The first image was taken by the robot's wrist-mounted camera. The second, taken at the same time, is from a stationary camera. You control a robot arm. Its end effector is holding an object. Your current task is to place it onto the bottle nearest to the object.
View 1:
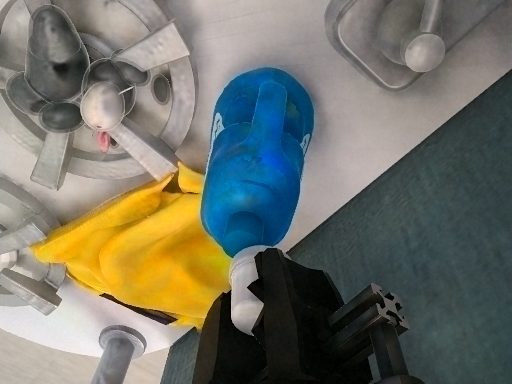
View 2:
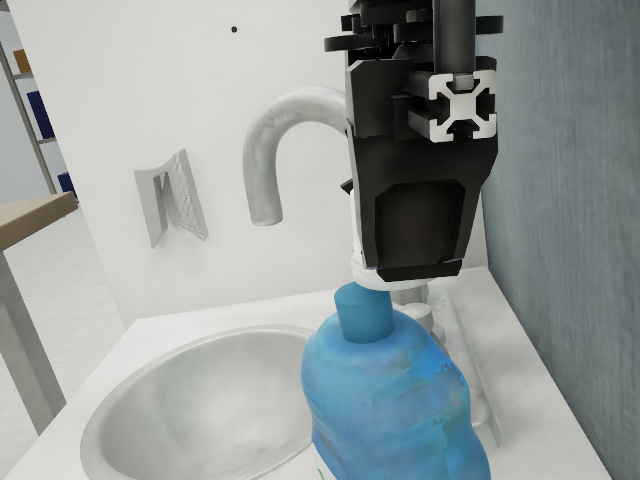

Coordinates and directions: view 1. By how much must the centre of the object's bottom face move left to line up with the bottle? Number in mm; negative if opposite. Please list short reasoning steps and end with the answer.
Leading end at (262, 269), bottle at (241, 246)
Gap along the axis ≈ 3.9 mm
Pushed straight on, it lands at (263, 262)
Its miss has a component of 23.5 px right
Scale that way ≈ 2.6 px/mm
Offset = 23.5 / 2.6 = 9.0 mm
Final answer: 9.0
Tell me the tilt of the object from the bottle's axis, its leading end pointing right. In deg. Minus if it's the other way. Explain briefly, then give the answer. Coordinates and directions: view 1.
Leading end at (262, 269)
20 mm back along its center line: (259, 310)
If it were straight, that would be at (258, 310)
The difference has a component of 0.9 px right
At about 2.91 px/mm, that's 0.9 / 2.91 = 0.3 mm
Its rear end leans asin(0.3 / 20) = 1° that way, so its leading end points left
Final answer: -1
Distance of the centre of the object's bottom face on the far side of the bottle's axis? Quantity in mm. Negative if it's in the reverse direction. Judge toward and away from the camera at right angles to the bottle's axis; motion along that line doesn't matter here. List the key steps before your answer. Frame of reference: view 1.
View 1: leading end at (262, 269), bottle at (241, 246)
View 2: leading end at (399, 271), bottle at (360, 290)
Let g be the gap along the axis, d the offset away from view 1's camera, and s the offset to the right in view 1
s ≈ 9.0 mm
In view 1 it looks 7.3 mm out along the axis: 0.66 g + 0.75 d - 0.03 s = 7.3
In view 2 it looks 3.0 mm out along the axis: 0.91 g - 0.36 d + 0.21 s = 3.0
Solving: g = 3.9 mm, d = 6.7 mm
Final answer: 6.7
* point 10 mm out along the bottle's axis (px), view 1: (238, 264)
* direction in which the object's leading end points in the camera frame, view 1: [0.07, -0.55, 0.83]
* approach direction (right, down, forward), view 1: [0.08, -0.56, 0.82]
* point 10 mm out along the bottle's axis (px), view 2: (354, 256)
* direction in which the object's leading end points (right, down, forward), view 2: [0.19, 0.93, 0.30]
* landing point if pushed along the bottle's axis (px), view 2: (401, 284)
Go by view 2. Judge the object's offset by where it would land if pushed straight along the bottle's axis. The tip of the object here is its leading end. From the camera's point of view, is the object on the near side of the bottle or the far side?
The near side.
